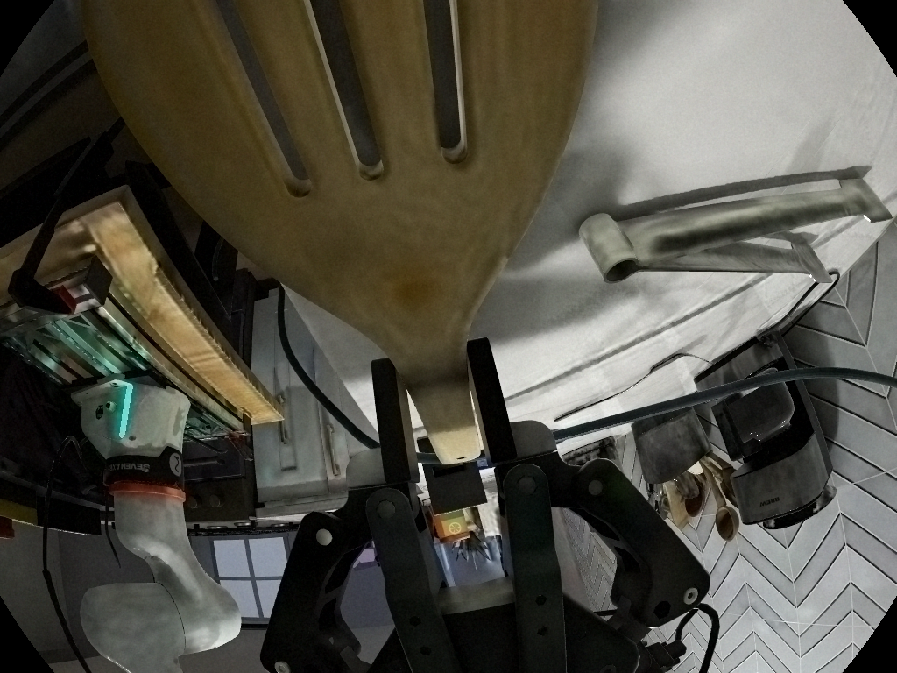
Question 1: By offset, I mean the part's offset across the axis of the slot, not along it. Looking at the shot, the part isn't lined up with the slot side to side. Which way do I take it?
Left

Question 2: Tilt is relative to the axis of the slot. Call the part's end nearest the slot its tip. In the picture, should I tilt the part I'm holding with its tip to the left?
Yes

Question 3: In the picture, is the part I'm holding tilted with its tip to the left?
No

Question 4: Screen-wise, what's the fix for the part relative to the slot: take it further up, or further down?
Take it further down on the screen.

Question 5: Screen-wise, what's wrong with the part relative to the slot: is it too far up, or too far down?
It's too far up on the screen.

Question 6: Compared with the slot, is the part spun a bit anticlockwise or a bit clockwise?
clockwise

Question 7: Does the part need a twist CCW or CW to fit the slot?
It needs a 3.4° twist CCW.
